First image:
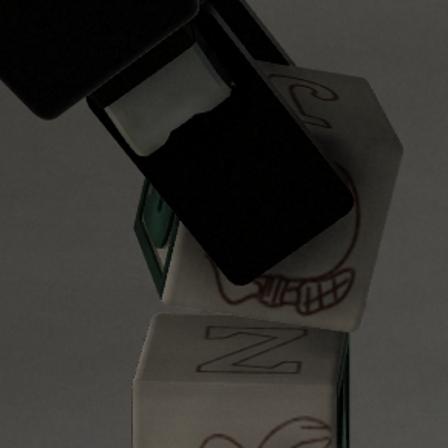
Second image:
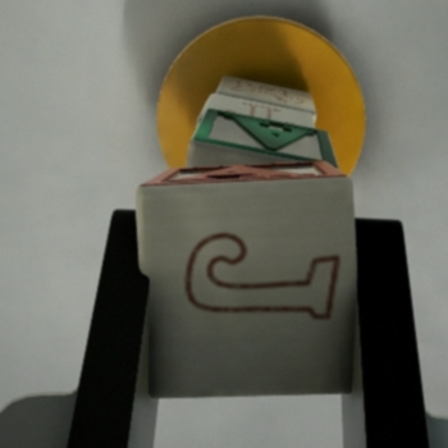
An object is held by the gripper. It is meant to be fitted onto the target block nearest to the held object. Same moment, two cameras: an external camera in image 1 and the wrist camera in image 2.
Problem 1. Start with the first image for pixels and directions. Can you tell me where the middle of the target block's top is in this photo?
(242, 347)

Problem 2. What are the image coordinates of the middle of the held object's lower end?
(243, 282)

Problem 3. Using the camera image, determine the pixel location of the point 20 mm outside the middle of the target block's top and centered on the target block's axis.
(241, 221)

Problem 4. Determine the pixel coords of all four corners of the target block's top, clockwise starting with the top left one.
(150, 310), (350, 314), (338, 386), (129, 381)

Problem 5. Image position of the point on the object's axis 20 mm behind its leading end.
(273, 158)

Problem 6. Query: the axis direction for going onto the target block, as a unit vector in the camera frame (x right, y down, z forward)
[-0.01, 0.94, 0.35]

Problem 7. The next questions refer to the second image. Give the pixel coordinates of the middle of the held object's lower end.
(250, 245)

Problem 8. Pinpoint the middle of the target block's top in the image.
(250, 224)

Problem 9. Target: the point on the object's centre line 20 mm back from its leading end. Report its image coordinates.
(248, 272)

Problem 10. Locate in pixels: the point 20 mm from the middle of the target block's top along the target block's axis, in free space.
(245, 270)

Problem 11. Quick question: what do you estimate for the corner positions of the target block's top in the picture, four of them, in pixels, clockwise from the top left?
(188, 138), (342, 168), (308, 306), (165, 277)

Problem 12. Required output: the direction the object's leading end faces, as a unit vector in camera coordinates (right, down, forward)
[0.06, -0.04, 1.00]

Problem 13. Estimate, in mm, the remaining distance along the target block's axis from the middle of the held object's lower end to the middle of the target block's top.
10.5 mm

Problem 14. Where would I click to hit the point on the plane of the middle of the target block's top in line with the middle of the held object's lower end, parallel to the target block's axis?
(252, 223)

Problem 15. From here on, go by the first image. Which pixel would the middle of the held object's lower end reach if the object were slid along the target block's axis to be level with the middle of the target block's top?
(244, 348)

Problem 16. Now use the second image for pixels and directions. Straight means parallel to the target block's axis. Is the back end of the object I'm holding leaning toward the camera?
Yes.

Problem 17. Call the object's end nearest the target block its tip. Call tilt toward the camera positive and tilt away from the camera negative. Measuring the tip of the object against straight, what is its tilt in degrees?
-13°

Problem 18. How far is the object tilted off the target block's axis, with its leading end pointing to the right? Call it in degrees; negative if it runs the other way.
0

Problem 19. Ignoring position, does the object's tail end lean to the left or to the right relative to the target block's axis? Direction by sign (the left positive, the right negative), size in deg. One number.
0

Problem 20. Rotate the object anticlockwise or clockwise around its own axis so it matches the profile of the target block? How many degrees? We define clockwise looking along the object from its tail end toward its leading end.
14 degrees clockwise

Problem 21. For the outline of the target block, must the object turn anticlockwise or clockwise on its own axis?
Clockwise

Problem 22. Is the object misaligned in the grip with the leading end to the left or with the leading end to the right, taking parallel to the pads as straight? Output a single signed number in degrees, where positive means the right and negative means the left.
0

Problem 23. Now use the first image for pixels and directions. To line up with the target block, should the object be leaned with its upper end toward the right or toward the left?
Its upper end should be leaned toward the left.

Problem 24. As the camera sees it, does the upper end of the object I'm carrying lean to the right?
Yes
